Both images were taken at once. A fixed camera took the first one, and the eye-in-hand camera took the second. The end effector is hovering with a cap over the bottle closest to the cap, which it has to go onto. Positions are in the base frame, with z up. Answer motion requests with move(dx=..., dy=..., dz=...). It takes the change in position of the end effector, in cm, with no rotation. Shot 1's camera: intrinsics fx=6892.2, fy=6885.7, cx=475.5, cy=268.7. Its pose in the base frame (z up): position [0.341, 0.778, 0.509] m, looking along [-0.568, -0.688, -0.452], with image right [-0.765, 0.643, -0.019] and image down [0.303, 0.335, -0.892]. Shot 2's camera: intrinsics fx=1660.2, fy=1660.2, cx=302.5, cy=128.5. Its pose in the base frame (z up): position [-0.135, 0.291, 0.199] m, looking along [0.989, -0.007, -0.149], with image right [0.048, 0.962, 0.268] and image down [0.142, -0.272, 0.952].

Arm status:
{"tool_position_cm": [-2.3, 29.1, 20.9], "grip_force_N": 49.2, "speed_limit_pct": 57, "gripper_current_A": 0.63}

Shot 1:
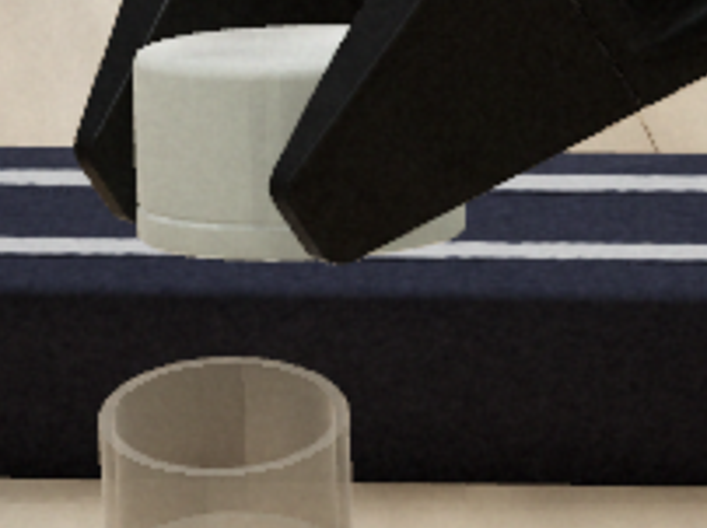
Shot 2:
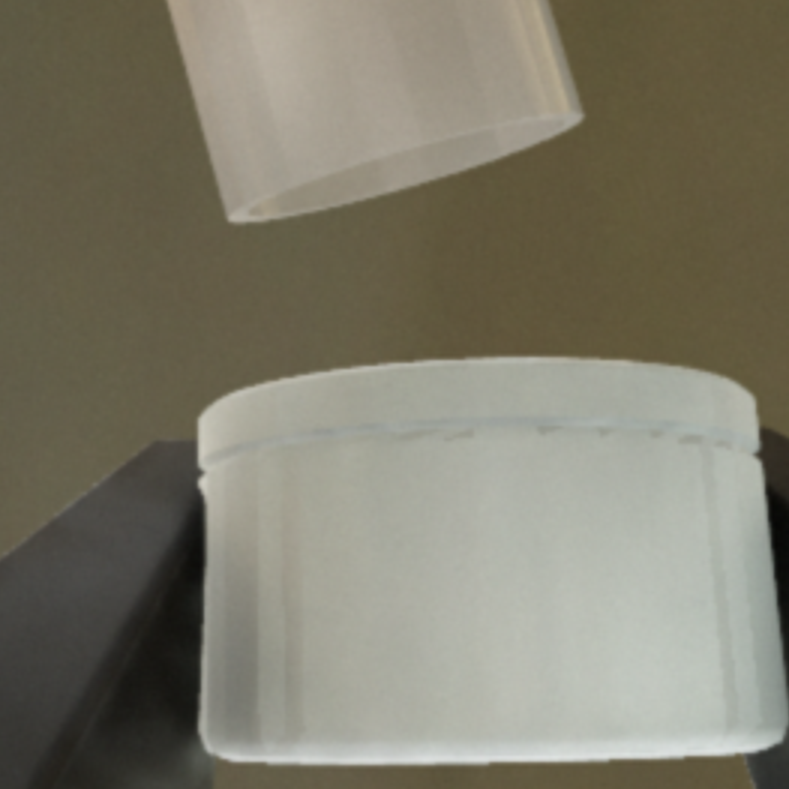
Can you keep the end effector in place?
move(dx=0.0, dy=0.0, dz=0.0)

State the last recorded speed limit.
57%
